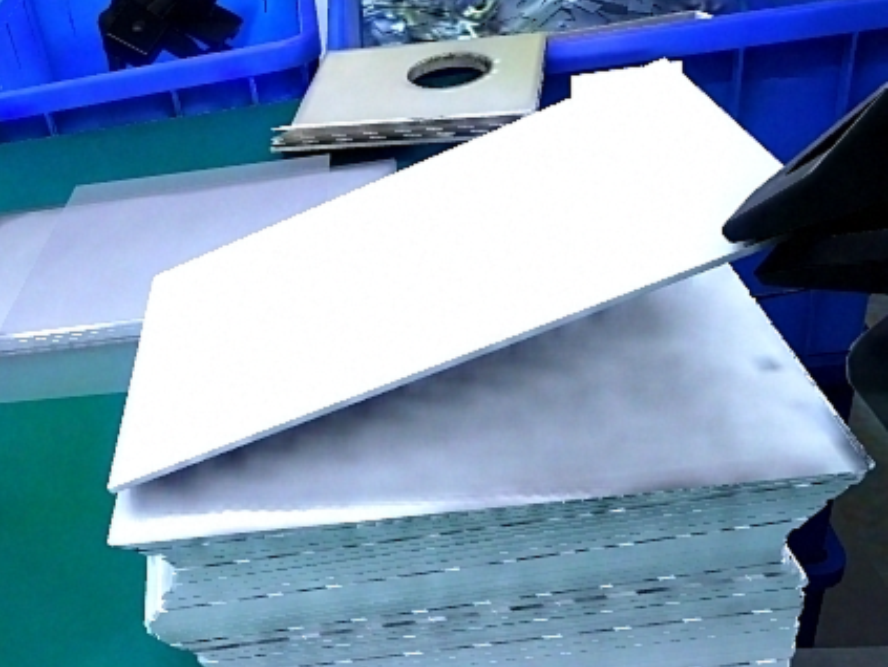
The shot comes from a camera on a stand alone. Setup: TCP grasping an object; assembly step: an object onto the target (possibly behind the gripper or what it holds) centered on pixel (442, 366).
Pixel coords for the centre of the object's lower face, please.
(415, 259)
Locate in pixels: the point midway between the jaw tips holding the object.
(754, 240)
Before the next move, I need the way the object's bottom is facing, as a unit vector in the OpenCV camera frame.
[0.43, 0.78, 0.46]
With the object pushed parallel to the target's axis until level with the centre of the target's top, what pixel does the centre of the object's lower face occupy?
(423, 342)
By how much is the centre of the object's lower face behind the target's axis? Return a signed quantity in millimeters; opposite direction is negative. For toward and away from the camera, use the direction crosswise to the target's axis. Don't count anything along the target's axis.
12
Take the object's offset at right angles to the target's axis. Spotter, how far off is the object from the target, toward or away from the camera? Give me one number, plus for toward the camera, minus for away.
-12 mm
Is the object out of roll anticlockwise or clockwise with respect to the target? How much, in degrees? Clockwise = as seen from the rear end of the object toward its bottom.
Anticlockwise, 1°
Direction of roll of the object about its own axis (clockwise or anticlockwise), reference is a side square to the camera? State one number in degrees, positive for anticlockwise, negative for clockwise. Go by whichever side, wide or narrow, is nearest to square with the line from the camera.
-4
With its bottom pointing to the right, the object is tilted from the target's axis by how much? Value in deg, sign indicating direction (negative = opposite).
16
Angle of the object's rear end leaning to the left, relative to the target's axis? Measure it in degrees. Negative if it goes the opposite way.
16
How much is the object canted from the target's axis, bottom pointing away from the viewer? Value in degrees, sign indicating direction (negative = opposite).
-1
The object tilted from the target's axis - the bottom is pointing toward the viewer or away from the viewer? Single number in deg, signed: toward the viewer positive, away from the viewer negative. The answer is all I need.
1
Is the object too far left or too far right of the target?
left
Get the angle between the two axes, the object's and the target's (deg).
16°
